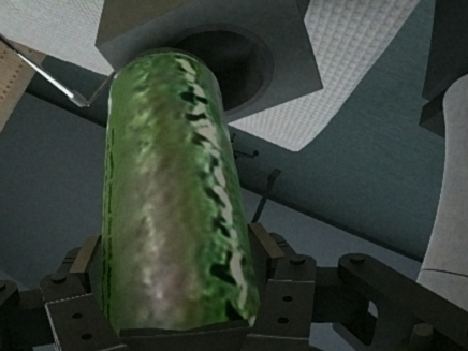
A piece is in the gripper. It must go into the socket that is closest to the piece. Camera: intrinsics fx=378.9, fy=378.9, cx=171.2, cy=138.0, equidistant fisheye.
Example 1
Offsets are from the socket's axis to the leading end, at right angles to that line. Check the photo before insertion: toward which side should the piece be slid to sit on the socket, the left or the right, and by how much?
The right, 27 mm
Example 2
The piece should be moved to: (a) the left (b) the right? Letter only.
b
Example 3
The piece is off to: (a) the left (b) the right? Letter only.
a
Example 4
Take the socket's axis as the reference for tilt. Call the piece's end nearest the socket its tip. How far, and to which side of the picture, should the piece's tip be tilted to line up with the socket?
2° to the right
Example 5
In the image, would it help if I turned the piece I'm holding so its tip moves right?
Yes
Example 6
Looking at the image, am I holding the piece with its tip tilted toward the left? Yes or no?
Yes
